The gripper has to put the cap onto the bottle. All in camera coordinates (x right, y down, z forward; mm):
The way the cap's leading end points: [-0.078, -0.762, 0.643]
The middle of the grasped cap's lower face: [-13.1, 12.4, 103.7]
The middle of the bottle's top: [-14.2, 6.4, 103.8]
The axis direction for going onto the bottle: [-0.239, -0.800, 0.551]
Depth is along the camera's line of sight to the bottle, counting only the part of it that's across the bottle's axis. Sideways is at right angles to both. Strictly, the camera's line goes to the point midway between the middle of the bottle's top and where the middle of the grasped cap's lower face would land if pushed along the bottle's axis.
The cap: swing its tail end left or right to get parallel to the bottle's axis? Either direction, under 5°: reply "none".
Right
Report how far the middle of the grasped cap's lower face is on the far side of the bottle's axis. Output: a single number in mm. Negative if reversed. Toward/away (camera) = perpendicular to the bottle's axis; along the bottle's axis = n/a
+3.3
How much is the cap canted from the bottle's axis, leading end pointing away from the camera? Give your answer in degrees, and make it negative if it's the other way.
+6
